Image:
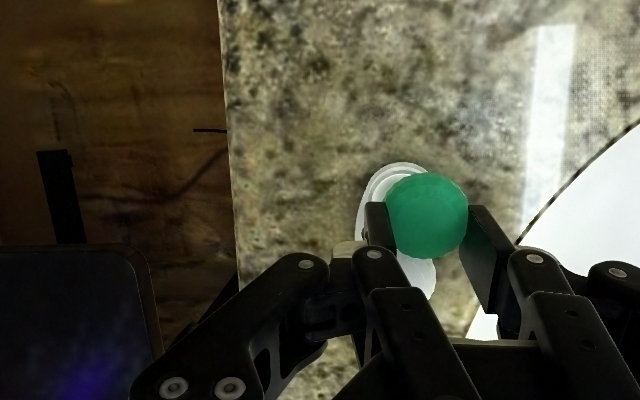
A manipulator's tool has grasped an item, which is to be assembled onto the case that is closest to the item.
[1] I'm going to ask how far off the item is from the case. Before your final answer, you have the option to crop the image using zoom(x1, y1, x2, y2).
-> zoom(310, 160, 510, 360)
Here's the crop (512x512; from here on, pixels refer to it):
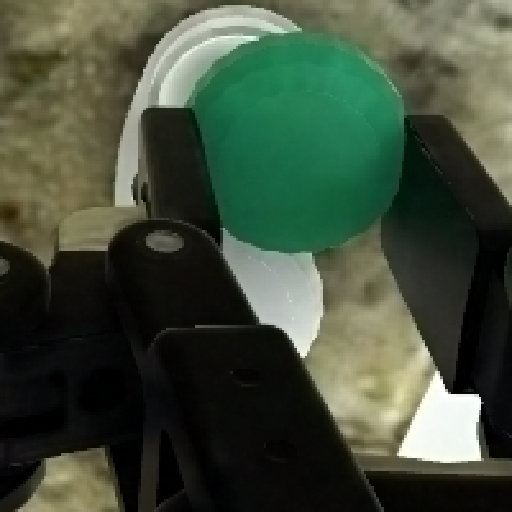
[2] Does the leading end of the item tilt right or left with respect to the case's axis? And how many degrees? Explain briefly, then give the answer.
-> Leading end at (290,135)
10 mm back along its center line: (298,164)
If it were straight, that would be at (295,156)
The difference has a component of 1.0 px right
At about 7.52 px/mm, that's 1.0 / 7.52 = 0.1 mm
Its tail end leans asin(0.1 / 10) = 1° that way, so its leading end points left
Answer: Left, 1°
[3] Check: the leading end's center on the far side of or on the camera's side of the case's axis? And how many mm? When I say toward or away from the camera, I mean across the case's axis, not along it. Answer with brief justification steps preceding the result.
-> Leading end at (290,135), case at (236,112)
Gap along the axis ≈ 10.2 mm
Pushed straight on, it lands at (285,116)
Its miss has a component of 13.1 px away from the camera
Scale that way ≈ 6.31 px/mm
Offset = 13.1 / 6.31 = 2.1 mm
Answer: Far side, 2.1 mm
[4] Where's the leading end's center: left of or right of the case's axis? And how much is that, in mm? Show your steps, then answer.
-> Leading end at (290,135), case at (236,112)
Gap along the axis ≈ 10.2 mm
Pushed straight on, it lands at (285,116)
Its miss has a component of 47.7 px right
Scale that way ≈ 6.68 px/mm
Offset = 47.7 / 6.68 = 7.1 mm
Answer: Right, 7.1 mm
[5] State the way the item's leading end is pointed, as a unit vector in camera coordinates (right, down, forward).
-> [0.10, -0.36, 0.93]
